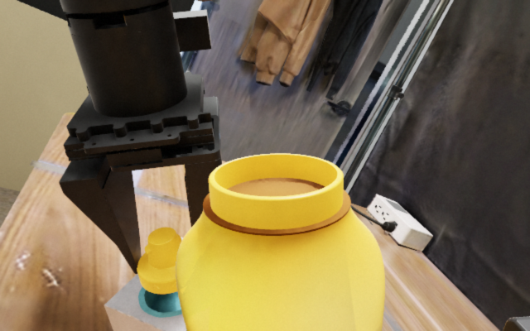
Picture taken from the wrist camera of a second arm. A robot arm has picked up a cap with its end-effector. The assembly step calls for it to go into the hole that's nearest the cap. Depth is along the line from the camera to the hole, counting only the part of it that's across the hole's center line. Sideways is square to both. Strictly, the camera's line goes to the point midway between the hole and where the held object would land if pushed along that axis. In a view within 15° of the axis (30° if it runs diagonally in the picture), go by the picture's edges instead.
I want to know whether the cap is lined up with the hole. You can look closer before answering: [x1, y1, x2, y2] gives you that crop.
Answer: [100, 191, 240, 331]
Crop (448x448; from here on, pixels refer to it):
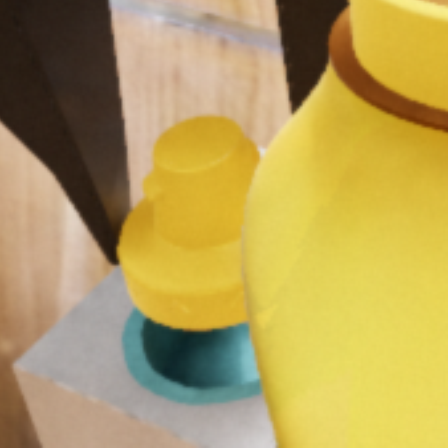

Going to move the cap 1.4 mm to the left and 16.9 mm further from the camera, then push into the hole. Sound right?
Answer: Yes. It's already straight, so go ahead.

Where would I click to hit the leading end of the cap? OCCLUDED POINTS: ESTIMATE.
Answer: (226, 256)

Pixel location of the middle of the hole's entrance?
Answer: (233, 315)

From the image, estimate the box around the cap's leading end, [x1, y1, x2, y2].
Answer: [127, 192, 322, 330]

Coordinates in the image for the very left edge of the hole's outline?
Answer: (141, 345)

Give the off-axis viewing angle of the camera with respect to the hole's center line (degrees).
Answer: 47°

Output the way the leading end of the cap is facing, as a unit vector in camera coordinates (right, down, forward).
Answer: [0.07, 0.88, 0.47]

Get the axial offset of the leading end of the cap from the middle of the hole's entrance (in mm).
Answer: 32.3 mm

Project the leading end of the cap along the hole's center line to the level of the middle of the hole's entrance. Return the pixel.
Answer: (252, 366)

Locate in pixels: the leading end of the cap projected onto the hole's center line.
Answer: (207, 209)

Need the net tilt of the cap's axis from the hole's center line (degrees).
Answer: 0°
